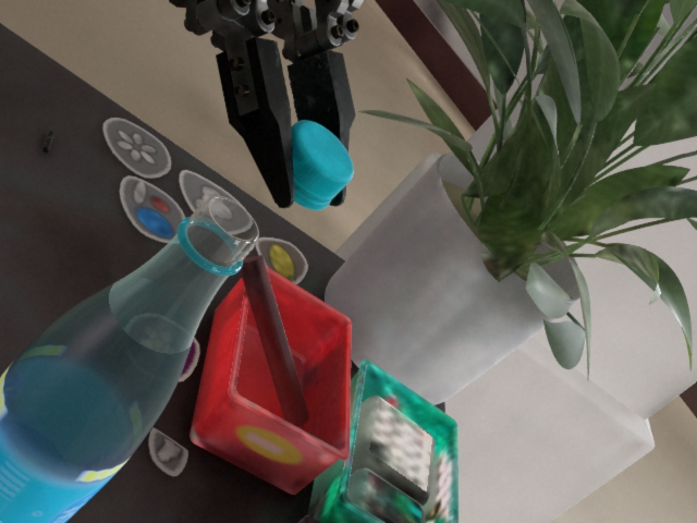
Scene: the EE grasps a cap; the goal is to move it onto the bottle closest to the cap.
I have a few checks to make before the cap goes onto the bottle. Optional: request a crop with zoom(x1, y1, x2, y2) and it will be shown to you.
zoom(170, 100, 370, 300)
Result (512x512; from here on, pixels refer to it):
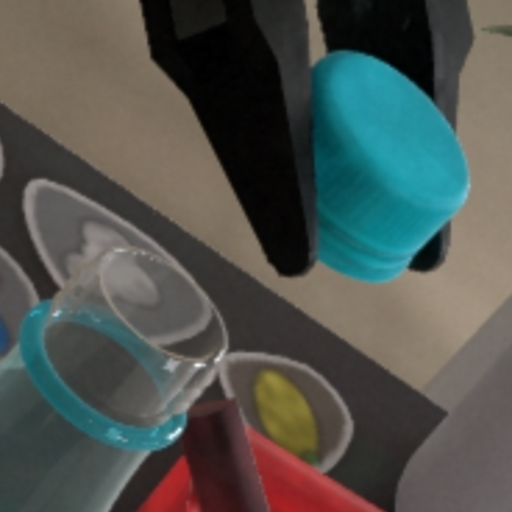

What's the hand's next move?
Tilt the cap's back end 5° to the left and 4° further from the camera, pivoting on its leading end. Move the cap 8.1 mm to the left and 12.0 mm nearer to the camera. Then push it straight on.
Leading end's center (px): (324, 197)
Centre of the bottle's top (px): (161, 305)
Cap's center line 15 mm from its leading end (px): (389, 134)
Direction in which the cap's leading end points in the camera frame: [-0.66, 0.56, 0.50]
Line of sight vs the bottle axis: 60°
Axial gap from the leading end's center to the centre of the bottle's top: 25.5 mm
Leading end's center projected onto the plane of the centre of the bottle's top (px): (227, 310)
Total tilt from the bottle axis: 6°
